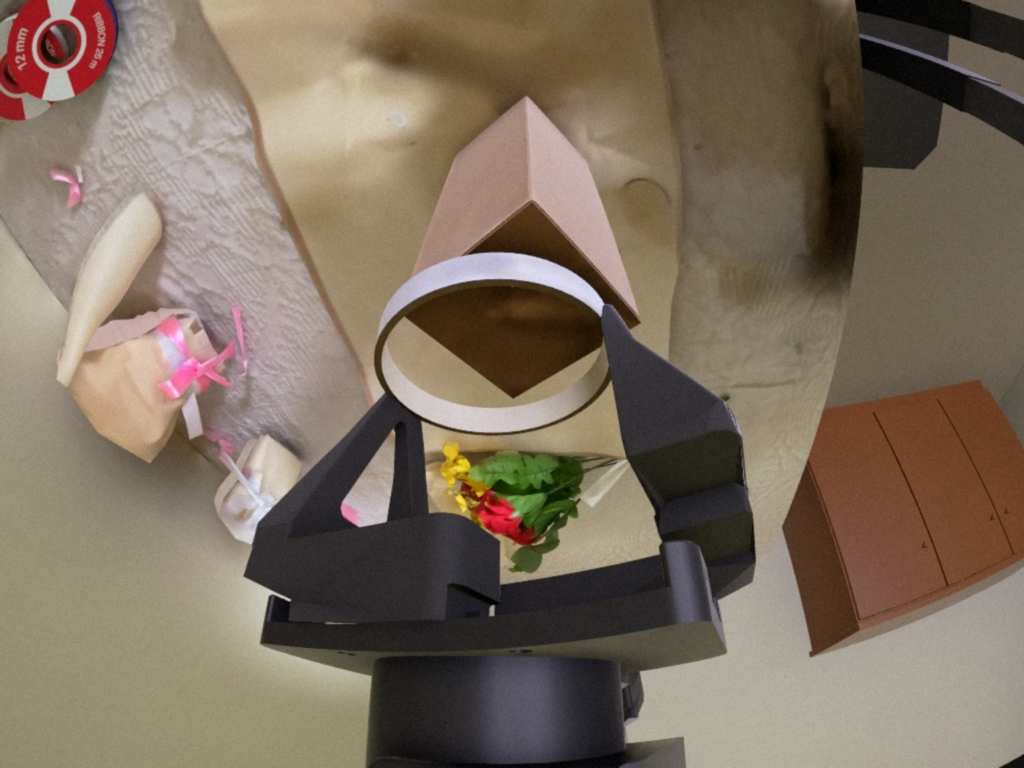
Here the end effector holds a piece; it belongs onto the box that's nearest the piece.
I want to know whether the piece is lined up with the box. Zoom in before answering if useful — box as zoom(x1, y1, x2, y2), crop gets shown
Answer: zoom(230, 70, 710, 550)
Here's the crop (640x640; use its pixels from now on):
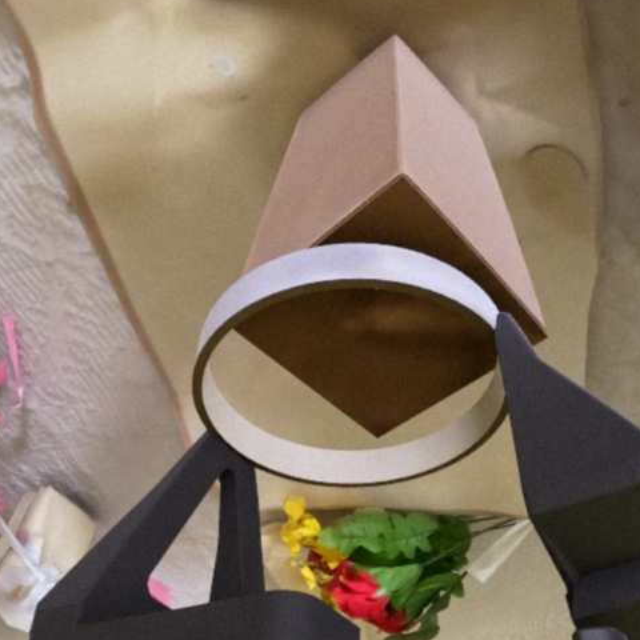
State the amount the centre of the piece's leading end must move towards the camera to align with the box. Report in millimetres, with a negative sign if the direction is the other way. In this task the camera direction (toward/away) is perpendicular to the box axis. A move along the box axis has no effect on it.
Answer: +6.6
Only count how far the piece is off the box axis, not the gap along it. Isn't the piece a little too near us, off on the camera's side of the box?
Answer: No
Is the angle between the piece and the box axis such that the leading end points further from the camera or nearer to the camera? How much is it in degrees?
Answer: 6° nearer
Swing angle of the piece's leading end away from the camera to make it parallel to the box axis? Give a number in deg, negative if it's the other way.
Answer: +6
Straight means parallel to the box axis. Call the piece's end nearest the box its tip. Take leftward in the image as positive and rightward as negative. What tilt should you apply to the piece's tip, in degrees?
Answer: -3°
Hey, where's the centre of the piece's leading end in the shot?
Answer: (353, 368)
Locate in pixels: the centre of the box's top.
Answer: (388, 328)
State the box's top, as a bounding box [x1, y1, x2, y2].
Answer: [223, 174, 550, 439]
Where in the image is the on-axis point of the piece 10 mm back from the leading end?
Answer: (354, 398)
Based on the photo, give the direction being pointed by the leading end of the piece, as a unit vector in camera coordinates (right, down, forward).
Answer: [-0.04, -0.80, 0.60]
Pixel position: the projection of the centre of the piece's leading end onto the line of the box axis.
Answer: (388, 350)
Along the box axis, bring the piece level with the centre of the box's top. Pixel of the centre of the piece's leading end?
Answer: (355, 346)
